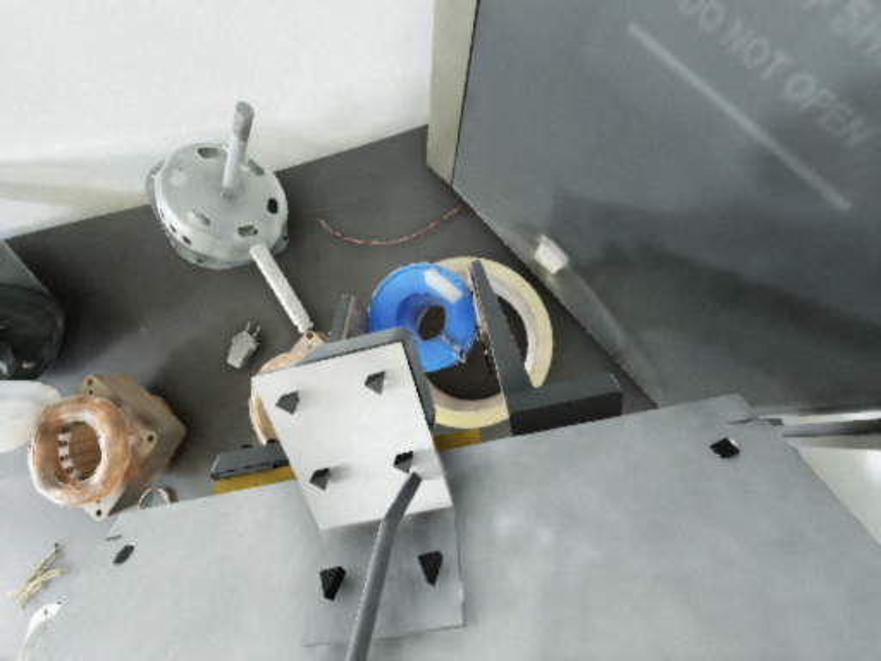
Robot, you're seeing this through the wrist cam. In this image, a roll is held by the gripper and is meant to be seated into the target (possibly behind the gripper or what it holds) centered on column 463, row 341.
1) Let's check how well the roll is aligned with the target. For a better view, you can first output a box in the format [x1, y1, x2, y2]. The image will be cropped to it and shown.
[270, 180, 610, 520]
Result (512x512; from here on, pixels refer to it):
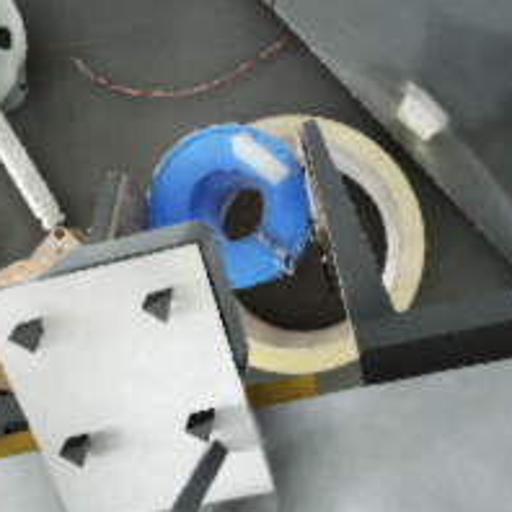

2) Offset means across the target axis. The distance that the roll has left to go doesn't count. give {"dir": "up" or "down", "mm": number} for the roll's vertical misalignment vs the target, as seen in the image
{"dir": "up", "mm": 9.1}

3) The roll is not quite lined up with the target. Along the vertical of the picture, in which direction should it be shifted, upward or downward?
Downward

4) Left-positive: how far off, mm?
15.7 mm

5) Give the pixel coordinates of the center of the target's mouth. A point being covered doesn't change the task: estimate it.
(290, 242)

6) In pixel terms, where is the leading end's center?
(249, 218)

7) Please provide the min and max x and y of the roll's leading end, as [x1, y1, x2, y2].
[186, 154, 314, 283]

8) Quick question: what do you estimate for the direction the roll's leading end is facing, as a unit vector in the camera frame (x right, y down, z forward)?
[0.15, 0.07, 0.99]

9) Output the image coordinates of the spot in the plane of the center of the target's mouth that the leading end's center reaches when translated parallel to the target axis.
(250, 218)
